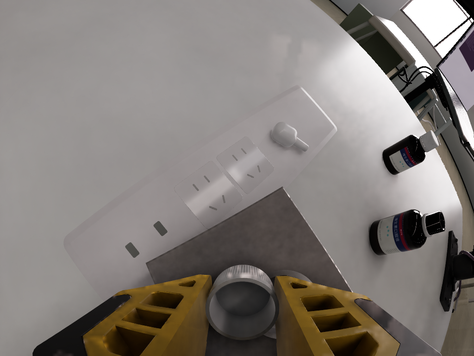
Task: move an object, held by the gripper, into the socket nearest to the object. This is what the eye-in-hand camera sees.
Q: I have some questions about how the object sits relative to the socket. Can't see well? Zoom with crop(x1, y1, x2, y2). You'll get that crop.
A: crop(140, 156, 340, 356)
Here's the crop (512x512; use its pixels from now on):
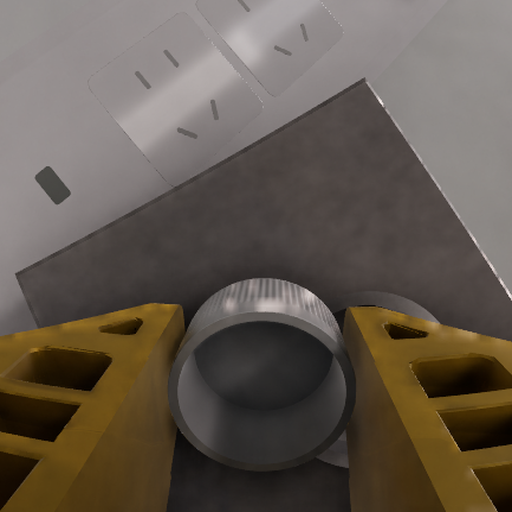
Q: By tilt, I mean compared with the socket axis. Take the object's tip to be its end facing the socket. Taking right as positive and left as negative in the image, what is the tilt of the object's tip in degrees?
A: -3.3°
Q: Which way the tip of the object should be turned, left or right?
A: It should be turned to the right.
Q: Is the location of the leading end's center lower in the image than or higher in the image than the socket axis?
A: higher
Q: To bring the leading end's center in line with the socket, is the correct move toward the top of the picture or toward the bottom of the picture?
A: down
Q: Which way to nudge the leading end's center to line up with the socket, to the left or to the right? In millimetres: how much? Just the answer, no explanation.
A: 18.5 mm right
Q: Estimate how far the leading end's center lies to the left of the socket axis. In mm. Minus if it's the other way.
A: 18.5
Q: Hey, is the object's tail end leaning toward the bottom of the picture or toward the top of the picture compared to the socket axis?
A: down
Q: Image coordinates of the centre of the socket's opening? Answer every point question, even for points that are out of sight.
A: (366, 381)
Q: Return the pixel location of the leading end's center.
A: (263, 347)
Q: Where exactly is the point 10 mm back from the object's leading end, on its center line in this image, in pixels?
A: (262, 370)
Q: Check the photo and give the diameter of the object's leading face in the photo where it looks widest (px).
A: 153
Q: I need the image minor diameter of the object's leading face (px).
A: 136
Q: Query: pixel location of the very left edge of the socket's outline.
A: (286, 384)
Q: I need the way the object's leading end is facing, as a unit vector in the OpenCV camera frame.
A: [0.04, 0.12, 0.99]
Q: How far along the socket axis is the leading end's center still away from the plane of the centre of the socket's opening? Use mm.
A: Hard to tell when looking along the axis: about 0 to 12 mm. A side view would settle it.
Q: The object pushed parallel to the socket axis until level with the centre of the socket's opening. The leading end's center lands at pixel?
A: (266, 345)
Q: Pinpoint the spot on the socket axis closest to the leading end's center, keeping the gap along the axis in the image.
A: (370, 386)
